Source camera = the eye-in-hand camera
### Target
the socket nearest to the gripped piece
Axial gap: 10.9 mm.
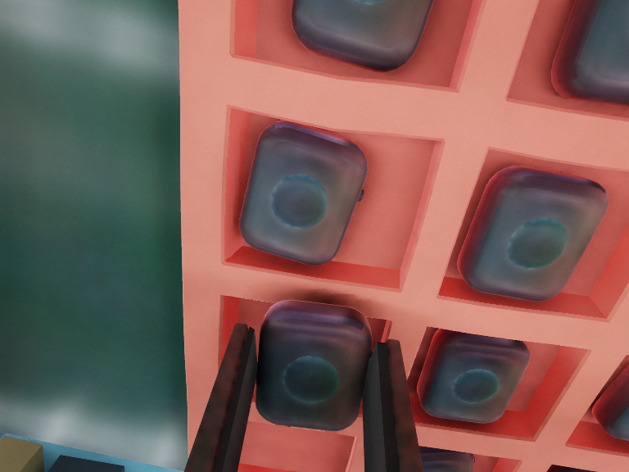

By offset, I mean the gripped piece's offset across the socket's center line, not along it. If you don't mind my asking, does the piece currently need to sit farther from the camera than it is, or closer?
farther
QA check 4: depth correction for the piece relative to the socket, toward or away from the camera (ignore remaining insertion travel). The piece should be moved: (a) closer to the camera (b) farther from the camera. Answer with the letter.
b
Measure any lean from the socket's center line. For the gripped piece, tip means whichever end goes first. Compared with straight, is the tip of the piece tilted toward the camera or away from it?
The tip is tilted 6° away from the camera.
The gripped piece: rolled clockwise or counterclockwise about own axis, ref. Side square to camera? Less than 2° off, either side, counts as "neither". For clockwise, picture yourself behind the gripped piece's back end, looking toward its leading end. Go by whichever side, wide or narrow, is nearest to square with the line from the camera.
clockwise
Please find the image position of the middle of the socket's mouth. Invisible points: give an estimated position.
(299, 361)
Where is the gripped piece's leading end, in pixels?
(312, 357)
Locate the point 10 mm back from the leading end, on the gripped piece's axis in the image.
(311, 375)
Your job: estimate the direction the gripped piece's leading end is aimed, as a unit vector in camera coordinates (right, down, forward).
[0.04, -0.29, 0.95]
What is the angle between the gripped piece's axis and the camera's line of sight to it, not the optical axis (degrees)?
37°
